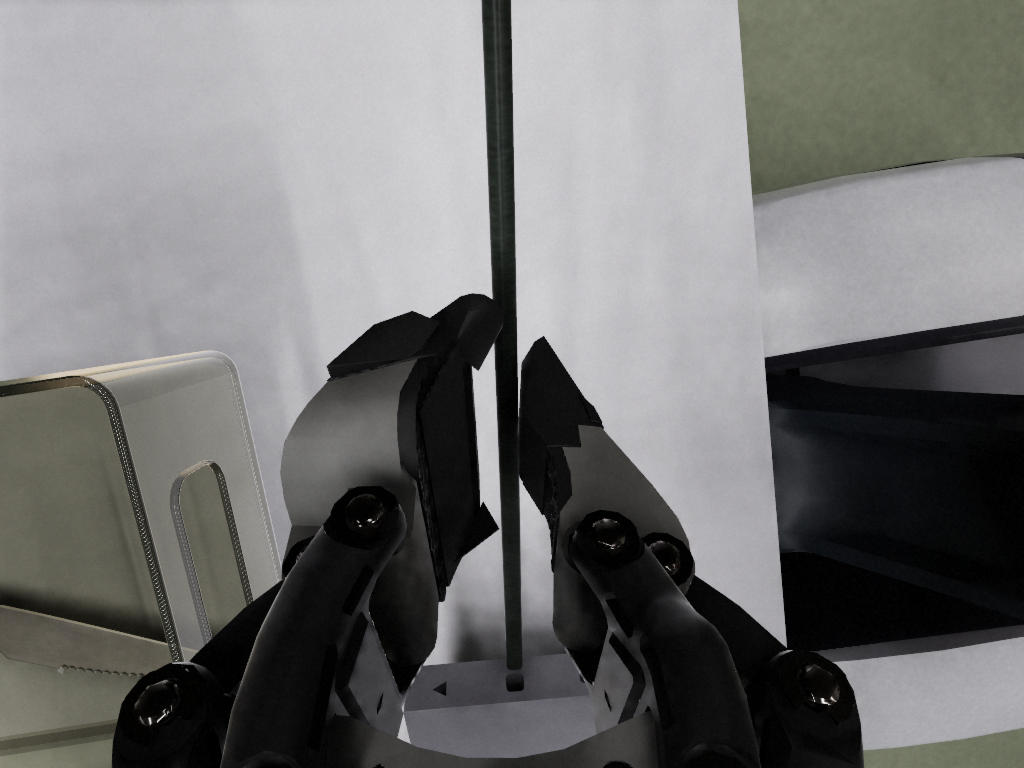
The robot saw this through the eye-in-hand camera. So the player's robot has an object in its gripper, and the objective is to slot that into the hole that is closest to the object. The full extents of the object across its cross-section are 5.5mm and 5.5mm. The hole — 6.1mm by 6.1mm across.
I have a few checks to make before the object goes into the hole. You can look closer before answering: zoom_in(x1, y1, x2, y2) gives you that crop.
zoom_in(460, 620, 560, 720)
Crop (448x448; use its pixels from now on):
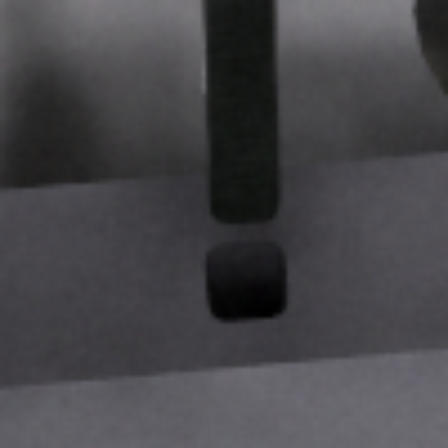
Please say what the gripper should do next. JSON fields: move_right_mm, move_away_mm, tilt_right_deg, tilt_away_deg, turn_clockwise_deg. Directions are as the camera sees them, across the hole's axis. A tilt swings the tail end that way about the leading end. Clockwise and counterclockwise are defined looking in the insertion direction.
{"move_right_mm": -0.1, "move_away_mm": -6.4, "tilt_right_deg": 0, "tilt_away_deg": 5, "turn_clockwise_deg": -3}
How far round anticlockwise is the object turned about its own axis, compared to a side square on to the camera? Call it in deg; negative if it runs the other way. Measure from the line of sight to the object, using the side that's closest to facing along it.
0
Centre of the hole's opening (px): (246, 280)
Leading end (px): (244, 195)
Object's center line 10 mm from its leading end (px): (242, 128)
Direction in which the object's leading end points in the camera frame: [0.02, 0.79, 0.61]
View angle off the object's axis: 27°
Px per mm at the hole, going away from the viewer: 12.9
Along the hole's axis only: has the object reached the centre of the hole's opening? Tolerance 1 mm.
Yes
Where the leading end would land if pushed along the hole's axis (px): (244, 199)
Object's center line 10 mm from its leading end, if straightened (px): (241, 117)
